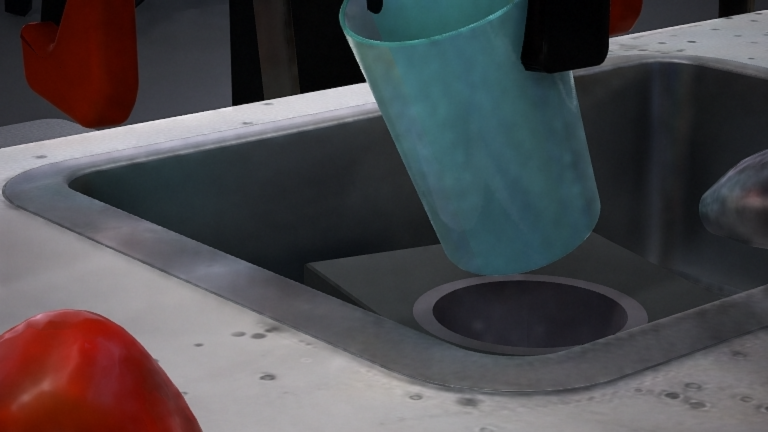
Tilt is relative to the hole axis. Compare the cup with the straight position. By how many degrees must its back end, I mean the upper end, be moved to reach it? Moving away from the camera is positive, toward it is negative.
+17.8°

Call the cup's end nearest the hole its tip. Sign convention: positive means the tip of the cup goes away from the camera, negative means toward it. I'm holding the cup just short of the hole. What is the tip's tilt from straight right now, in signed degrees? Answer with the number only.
17.8

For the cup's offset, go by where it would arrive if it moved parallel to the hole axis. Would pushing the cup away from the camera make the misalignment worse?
Yes

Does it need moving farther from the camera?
No.

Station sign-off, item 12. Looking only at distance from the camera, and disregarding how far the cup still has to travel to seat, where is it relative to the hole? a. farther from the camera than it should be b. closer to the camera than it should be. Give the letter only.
a

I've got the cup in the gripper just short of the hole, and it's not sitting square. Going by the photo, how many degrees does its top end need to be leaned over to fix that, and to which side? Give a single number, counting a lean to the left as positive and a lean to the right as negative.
-17.2°

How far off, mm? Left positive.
2.4 mm
